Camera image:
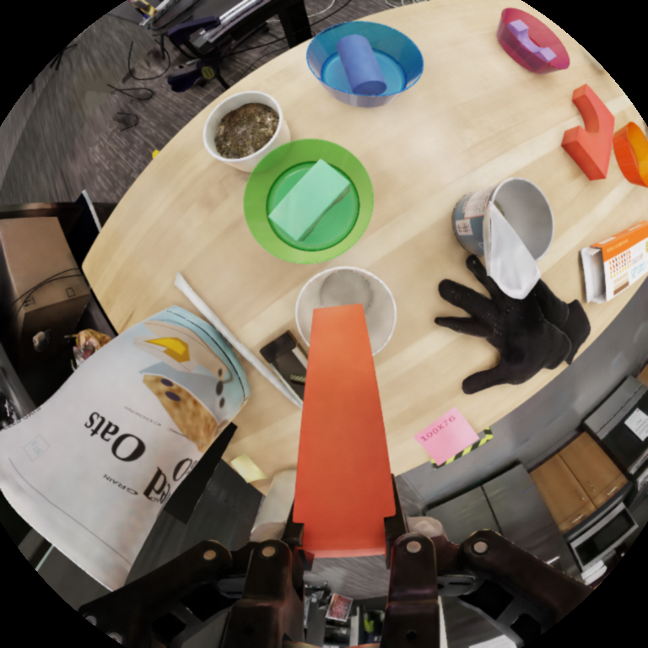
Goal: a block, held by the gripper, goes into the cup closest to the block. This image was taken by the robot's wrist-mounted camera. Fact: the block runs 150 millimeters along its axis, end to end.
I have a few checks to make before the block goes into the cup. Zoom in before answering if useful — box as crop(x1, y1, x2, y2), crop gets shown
crop(190, 200, 520, 530)
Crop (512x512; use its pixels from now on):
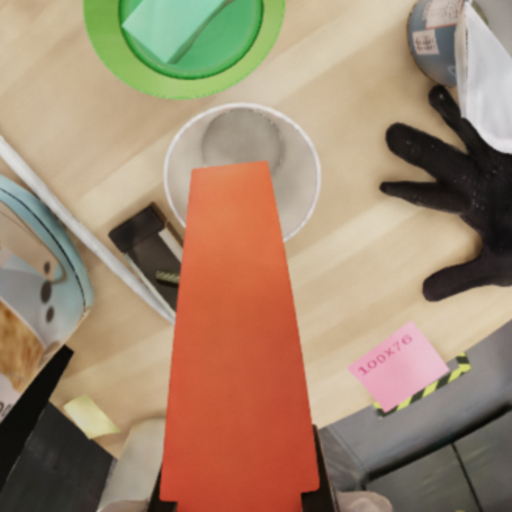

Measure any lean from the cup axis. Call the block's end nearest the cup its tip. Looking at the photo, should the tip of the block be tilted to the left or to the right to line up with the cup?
To the right.

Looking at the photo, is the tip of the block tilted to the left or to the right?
To the left.

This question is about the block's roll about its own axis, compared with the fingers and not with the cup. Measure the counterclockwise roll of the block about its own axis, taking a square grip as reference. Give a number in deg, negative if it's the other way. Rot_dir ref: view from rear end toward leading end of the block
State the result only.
-1

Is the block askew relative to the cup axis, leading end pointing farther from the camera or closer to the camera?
Closer

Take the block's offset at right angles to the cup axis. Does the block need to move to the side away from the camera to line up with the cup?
No
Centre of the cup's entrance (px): [241, 182]
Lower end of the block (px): [233, 196]
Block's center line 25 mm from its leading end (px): [235, 229]
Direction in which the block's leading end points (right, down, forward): [0.02, -0.56, 0.83]
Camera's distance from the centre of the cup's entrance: 20.0 cm
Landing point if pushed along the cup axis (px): [234, 192]
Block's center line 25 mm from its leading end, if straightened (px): [232, 214]
